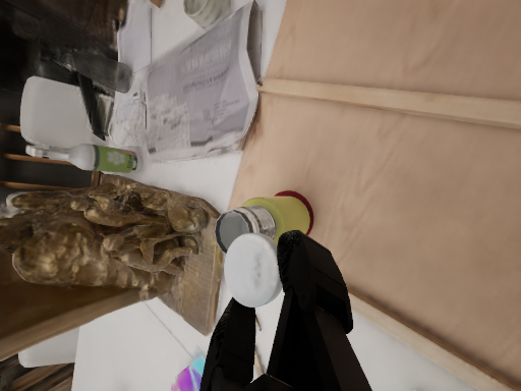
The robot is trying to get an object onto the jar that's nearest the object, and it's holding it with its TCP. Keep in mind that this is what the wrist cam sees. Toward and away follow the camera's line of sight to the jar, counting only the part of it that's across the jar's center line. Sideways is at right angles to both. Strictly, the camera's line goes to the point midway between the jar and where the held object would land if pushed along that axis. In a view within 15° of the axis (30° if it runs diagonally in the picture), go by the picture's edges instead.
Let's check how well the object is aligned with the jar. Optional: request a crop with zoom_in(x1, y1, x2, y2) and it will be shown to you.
zoom_in(190, 140, 430, 380)
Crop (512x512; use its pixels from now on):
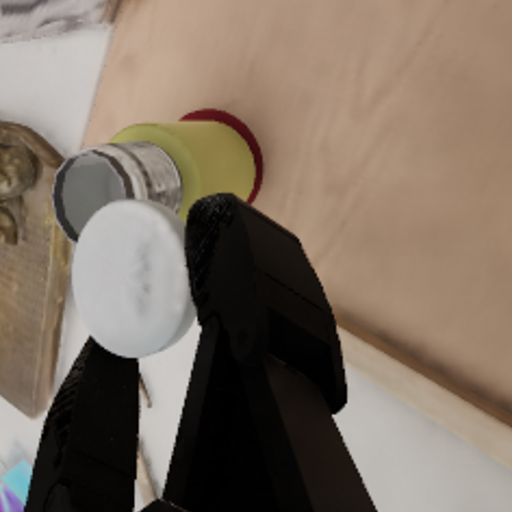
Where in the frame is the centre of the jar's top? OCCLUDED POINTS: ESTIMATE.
(87, 201)
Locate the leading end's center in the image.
(140, 272)
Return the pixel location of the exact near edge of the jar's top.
(124, 185)
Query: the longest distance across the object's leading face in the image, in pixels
154 px
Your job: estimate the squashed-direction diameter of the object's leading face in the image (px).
115 px
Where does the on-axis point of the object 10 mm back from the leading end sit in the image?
(124, 274)
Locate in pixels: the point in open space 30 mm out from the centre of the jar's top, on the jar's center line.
(45, 211)
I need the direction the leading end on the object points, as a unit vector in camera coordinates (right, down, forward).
[0.59, 0.19, 0.78]
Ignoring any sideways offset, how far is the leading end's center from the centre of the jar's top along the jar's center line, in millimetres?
28 mm
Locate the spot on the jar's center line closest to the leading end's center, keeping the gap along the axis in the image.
(48, 211)
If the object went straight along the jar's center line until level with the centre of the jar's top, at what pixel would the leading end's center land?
(173, 254)
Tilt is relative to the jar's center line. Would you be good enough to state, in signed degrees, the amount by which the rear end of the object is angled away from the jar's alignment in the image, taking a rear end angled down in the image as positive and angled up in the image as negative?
-13°
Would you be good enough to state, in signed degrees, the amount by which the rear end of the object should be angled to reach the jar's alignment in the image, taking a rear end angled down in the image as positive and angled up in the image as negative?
+13°
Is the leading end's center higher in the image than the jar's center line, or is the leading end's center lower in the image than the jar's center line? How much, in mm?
lower, 39 mm
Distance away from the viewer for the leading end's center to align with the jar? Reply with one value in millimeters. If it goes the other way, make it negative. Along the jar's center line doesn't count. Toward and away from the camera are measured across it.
40
